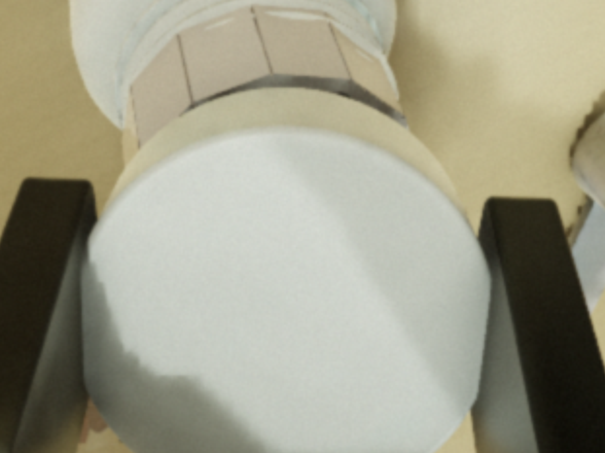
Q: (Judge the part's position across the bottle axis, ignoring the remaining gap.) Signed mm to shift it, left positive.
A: -1.7 mm
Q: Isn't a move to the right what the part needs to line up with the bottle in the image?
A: Yes
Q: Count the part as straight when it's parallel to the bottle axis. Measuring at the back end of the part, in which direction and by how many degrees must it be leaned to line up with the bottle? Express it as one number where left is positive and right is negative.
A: -6°
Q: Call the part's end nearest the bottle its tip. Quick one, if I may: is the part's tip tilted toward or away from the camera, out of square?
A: Away
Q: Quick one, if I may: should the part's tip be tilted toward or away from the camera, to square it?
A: Toward
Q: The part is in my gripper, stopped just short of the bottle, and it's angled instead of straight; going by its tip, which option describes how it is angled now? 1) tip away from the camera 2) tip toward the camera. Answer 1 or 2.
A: 1
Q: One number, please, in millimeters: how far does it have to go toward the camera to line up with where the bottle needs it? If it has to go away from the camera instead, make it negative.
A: -2.1 mm
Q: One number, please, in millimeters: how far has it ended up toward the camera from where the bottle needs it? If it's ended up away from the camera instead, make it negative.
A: +2.1 mm
